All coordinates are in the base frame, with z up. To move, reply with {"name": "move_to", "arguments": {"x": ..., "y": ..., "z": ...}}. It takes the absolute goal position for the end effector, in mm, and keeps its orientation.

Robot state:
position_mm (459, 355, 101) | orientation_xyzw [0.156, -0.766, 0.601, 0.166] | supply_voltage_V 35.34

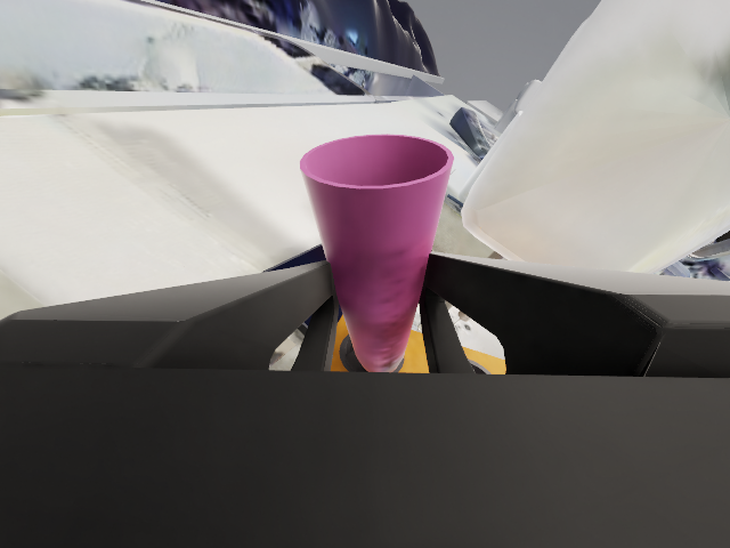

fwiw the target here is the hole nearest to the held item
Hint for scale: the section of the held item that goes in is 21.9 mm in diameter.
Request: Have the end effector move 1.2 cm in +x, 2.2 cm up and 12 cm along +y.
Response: {"name": "move_to", "arguments": {"x": 471, "y": 475, "z": 123}}
